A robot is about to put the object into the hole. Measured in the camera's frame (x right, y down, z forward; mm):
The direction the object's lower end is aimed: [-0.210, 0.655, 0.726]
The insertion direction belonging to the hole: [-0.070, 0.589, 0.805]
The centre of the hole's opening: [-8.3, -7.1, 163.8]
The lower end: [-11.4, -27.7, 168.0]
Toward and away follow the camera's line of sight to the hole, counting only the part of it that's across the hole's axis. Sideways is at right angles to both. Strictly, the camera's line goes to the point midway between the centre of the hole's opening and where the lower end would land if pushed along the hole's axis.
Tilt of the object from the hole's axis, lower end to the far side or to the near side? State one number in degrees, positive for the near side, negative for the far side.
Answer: 6
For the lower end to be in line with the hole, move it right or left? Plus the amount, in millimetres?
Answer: Right, 3.5 mm
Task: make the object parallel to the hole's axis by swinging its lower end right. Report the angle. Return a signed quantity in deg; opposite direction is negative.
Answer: 8
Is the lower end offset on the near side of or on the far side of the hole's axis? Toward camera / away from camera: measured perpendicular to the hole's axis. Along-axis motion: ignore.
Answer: Far side
